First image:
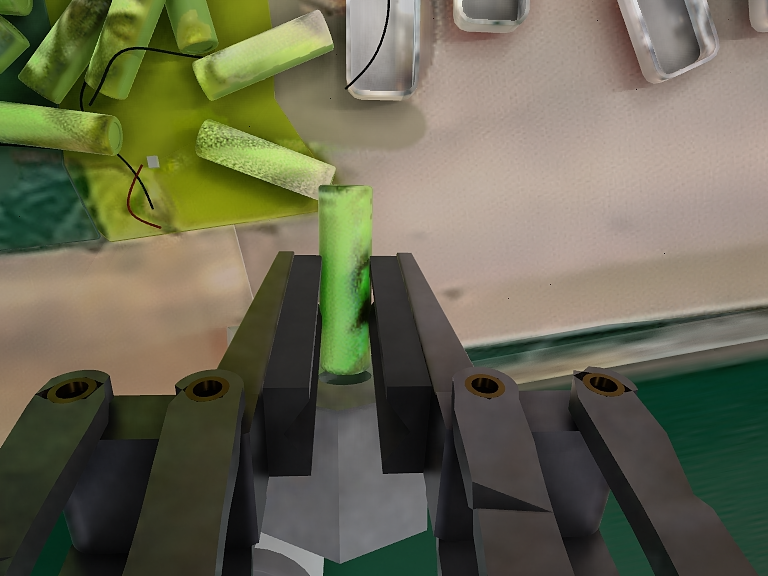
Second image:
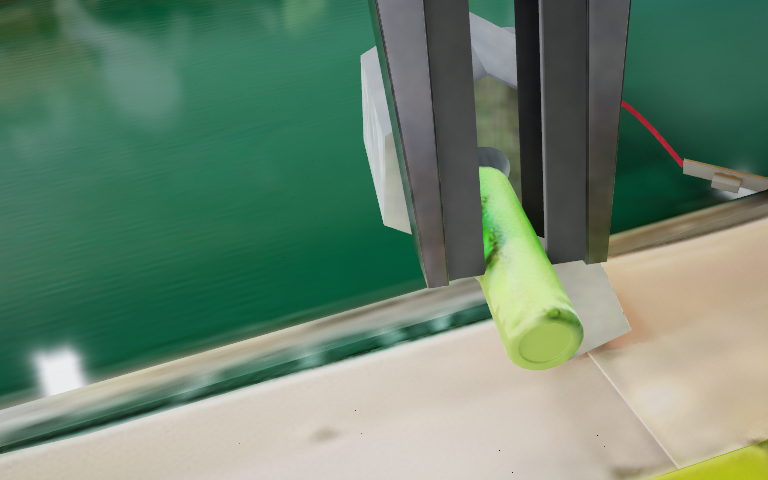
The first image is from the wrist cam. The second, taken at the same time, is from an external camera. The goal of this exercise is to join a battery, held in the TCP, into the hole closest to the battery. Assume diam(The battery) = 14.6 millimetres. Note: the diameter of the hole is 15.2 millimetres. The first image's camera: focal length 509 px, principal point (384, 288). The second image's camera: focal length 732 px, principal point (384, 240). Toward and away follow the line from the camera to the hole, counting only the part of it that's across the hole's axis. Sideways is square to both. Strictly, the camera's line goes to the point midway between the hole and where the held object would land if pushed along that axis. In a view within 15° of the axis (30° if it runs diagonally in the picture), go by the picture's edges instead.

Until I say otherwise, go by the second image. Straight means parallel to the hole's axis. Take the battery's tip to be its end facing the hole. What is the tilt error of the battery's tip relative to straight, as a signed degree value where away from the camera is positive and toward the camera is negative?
+4°
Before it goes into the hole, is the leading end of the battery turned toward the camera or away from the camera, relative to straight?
away
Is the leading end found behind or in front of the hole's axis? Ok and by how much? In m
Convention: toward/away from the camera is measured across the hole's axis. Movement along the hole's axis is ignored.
0.0038 m behind
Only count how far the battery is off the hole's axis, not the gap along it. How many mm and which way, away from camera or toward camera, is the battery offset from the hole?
3.8 mm away from the camera.
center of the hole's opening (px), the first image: (344, 376)
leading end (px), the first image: (345, 366)
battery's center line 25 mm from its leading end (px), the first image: (345, 282)
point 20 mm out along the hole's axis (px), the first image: (343, 307)
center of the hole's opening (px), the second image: (478, 173)
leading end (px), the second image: (479, 191)
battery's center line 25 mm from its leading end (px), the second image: (506, 254)
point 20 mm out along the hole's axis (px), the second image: (501, 227)
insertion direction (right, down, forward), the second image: [-0.15, -0.64, 0.75]
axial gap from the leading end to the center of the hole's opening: 0.0016 m
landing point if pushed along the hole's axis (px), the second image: (477, 187)
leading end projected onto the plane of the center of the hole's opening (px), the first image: (345, 371)
